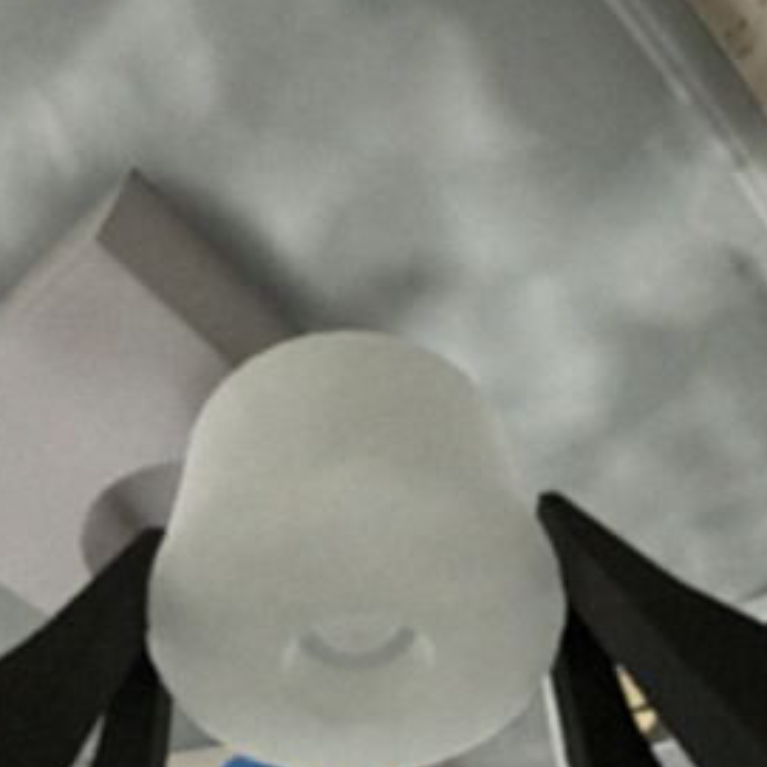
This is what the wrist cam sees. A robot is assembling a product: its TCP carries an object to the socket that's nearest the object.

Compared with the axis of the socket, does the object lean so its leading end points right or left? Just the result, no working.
right
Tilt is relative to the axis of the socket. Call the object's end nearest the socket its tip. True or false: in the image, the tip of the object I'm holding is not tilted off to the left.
True
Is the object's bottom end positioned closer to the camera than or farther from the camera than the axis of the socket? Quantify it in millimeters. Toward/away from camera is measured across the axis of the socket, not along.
closer, 39.3 mm
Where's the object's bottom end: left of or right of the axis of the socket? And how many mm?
right, 26.8 mm
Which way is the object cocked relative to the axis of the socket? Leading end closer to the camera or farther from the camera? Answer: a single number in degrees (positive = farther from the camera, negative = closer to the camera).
8
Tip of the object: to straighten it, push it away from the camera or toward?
Toward
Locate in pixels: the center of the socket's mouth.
[210, 560]
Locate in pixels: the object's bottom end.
[347, 479]
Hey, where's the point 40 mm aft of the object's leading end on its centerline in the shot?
[356, 633]
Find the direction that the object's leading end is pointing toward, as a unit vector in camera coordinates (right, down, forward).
[-0.03, -0.32, 0.95]
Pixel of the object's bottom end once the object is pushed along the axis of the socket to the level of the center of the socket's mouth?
[343, 427]
